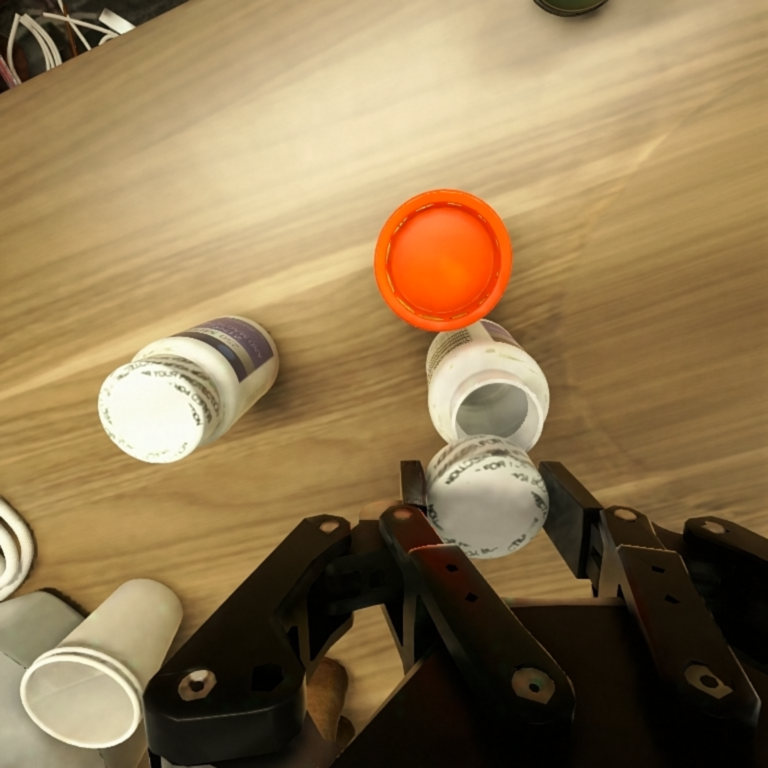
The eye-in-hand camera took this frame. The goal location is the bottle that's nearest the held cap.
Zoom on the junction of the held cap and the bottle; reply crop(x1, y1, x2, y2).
crop(260, 320, 600, 660)
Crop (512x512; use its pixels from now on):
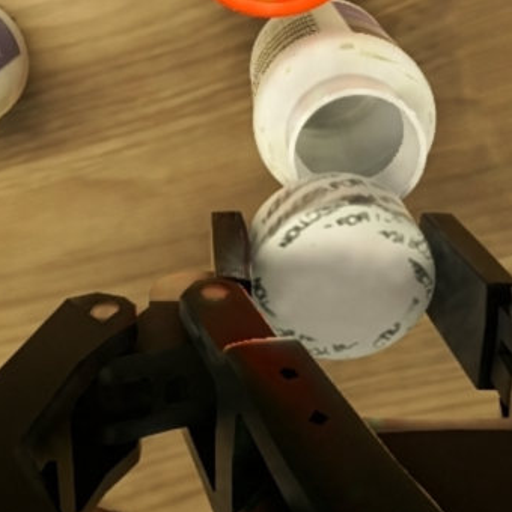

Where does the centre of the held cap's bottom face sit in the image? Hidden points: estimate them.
[328, 243]

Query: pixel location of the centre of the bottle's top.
[356, 154]

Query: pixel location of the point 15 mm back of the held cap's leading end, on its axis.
[342, 282]

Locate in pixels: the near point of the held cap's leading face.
[305, 173]

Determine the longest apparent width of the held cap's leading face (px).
167 px

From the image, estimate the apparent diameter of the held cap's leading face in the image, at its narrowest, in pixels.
141 px

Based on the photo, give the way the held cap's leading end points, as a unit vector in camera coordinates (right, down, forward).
[0.00, -0.35, 0.94]

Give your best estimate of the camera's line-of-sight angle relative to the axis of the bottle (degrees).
24°

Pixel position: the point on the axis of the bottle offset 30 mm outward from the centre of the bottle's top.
[382, 214]

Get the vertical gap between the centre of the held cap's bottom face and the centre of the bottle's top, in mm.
2.8 mm

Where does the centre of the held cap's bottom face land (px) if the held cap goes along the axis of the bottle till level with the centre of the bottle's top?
[327, 237]

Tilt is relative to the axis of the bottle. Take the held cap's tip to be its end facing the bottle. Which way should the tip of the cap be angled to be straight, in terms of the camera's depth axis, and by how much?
Away from the camera, 4°

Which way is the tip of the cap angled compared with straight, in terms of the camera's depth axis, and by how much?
Toward the camera, 4°

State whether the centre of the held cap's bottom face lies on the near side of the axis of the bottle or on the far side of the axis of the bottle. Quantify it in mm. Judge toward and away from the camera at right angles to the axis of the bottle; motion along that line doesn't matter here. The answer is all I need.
far side, 18.2 mm

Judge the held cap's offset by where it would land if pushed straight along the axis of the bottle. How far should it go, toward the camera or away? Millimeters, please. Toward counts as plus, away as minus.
+18.2 mm
